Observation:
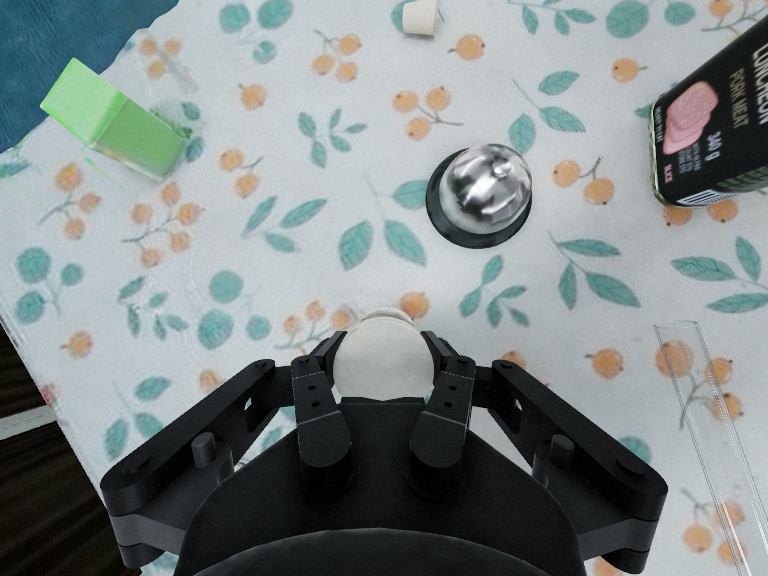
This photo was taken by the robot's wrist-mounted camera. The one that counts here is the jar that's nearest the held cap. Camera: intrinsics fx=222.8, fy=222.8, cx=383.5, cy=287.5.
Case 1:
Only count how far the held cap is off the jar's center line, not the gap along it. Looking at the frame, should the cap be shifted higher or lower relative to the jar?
Higher

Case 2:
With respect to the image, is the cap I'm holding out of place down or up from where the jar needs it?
down

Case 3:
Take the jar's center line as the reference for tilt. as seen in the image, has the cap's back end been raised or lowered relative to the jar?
it's been lowered.

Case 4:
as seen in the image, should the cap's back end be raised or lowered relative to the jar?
it should be raised.
